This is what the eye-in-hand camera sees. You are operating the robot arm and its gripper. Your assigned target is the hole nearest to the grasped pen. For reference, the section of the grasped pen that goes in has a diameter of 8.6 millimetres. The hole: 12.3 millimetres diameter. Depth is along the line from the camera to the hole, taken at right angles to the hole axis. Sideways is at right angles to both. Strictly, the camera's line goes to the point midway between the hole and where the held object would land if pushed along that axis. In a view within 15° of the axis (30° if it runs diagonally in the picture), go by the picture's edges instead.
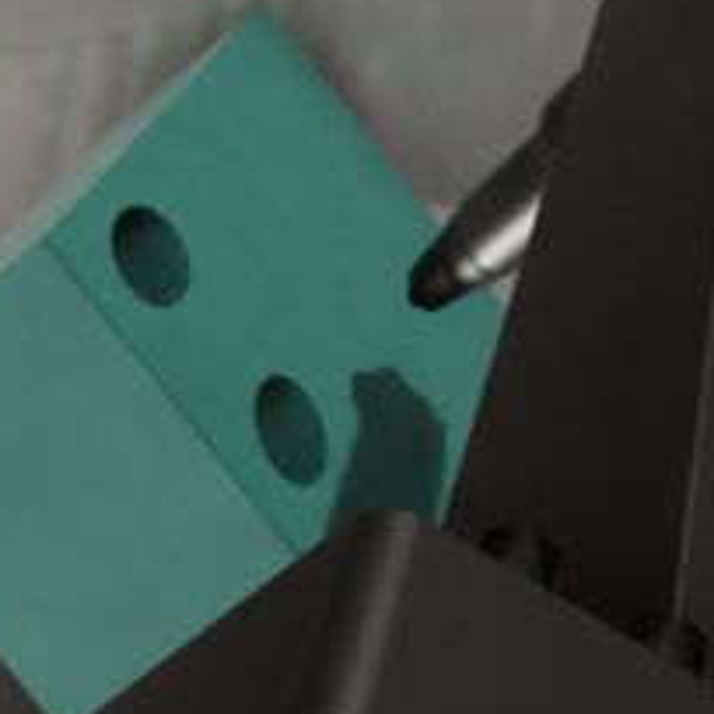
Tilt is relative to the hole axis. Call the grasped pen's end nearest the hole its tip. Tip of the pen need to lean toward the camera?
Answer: Yes
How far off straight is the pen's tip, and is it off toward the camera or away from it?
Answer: 25.4°, away from the camera
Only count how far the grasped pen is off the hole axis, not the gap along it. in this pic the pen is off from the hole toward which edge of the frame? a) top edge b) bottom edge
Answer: a
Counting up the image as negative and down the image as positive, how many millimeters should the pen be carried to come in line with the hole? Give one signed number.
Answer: +2.1 mm
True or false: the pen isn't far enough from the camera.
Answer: False
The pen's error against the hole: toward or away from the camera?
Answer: Away
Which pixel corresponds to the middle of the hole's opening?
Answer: (291, 429)
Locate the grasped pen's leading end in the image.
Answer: (412, 298)
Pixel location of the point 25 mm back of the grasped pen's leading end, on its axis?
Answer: (535, 195)
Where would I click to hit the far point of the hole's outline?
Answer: (315, 407)
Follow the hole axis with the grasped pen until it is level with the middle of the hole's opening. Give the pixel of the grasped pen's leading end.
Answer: (312, 386)
